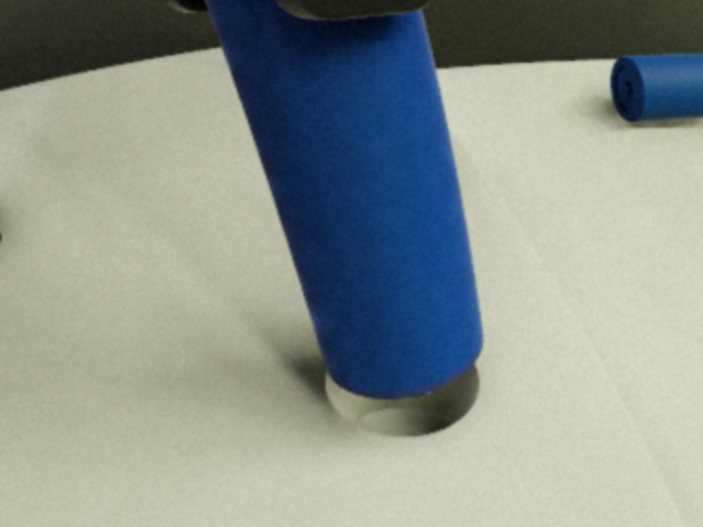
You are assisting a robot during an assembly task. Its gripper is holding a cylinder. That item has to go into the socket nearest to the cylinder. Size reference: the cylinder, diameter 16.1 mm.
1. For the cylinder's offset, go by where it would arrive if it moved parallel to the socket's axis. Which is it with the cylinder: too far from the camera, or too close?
Too close to the camera, 3.6 mm.

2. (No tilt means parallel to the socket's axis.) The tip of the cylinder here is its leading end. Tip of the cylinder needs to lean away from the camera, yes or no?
Yes

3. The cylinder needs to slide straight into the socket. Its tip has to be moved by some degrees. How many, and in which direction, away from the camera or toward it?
4.8 degrees, away from the camera.

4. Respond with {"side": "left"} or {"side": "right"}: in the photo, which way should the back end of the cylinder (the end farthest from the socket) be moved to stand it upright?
{"side": "right"}

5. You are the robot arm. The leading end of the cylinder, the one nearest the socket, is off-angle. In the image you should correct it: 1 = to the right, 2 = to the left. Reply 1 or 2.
2
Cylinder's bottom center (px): (404, 349)
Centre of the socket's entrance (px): (402, 377)
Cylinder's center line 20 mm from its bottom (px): (360, 165)
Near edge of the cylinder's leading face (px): (401, 403)
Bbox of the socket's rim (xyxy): [326, 328, 478, 434]
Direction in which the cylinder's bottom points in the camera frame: [0.33, 0.76, 0.56]
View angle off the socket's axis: 45.8 deg
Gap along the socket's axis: 7.5 mm
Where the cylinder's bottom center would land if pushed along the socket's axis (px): (402, 401)
